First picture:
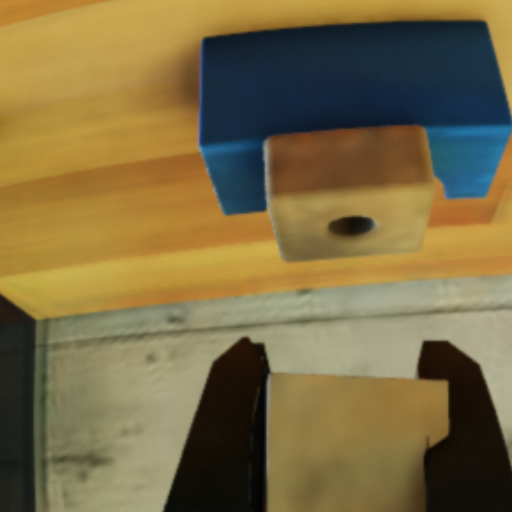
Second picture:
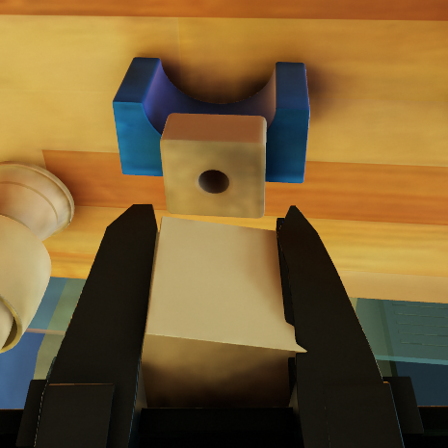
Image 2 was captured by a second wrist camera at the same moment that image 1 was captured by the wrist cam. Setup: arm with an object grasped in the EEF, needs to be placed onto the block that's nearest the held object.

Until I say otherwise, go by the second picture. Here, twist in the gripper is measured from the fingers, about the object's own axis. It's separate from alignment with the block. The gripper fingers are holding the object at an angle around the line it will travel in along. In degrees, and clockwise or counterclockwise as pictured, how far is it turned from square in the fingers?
11 degrees, clockwise
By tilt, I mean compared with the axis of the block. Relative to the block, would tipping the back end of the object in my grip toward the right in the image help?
No
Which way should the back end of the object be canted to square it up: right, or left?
It should be canted left.
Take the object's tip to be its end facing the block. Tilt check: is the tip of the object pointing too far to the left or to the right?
left
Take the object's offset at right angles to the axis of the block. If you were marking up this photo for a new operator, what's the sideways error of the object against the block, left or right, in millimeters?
Right, 3.9 mm
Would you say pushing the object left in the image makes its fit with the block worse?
No
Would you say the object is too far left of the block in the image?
No
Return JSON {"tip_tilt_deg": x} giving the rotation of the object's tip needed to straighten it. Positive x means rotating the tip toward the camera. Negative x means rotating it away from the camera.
{"tip_tilt_deg": 3}
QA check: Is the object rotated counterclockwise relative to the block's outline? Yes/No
No
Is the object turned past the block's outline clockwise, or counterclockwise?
clockwise
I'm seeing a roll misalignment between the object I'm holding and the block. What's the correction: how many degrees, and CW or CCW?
11° CCW
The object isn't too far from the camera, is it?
No, it isn't.
